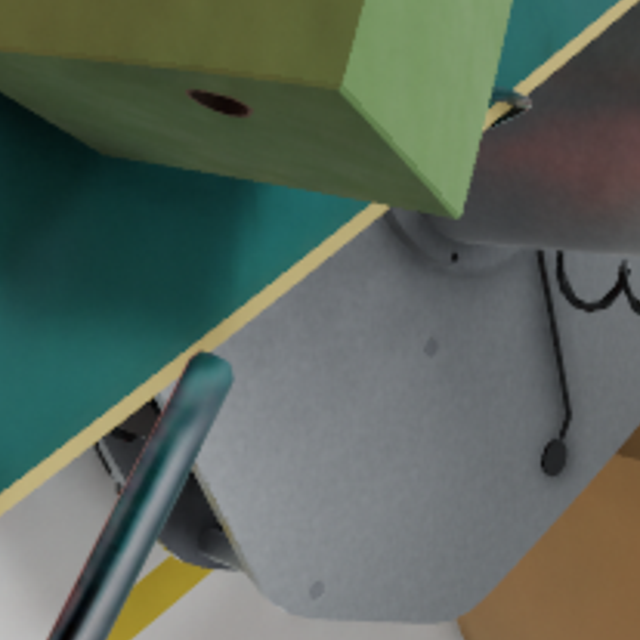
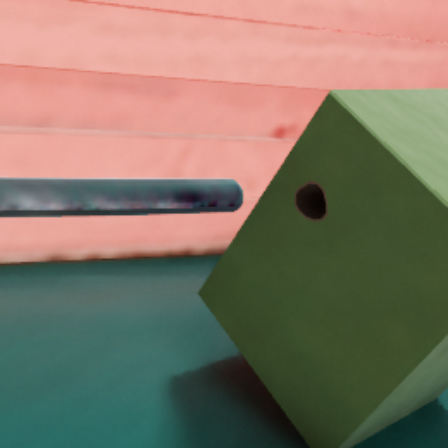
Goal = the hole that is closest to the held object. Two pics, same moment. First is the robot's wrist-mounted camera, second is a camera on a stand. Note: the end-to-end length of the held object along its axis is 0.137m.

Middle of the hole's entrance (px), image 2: (310, 202)
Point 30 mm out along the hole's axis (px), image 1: (141, 355)
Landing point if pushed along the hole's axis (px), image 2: (339, 179)
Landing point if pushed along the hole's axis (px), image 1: (288, 119)
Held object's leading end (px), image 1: (217, 359)
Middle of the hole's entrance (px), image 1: (218, 103)

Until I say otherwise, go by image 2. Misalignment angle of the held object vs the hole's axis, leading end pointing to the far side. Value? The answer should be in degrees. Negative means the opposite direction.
-9.8

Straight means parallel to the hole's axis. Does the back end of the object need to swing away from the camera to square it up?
No
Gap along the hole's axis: 28 mm
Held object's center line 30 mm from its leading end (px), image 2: (63, 196)
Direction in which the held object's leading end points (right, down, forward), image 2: [0.84, 0.01, 0.54]
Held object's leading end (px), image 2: (237, 195)
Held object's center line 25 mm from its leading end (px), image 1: (115, 566)

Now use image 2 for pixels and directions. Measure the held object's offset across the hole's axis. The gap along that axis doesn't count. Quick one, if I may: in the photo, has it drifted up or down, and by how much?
Up, 3 mm
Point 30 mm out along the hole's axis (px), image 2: (200, 222)

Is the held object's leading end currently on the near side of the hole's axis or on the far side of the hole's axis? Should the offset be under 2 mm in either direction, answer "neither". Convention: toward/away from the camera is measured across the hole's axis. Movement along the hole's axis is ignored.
Near side

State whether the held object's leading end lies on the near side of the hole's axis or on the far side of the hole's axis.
Near side
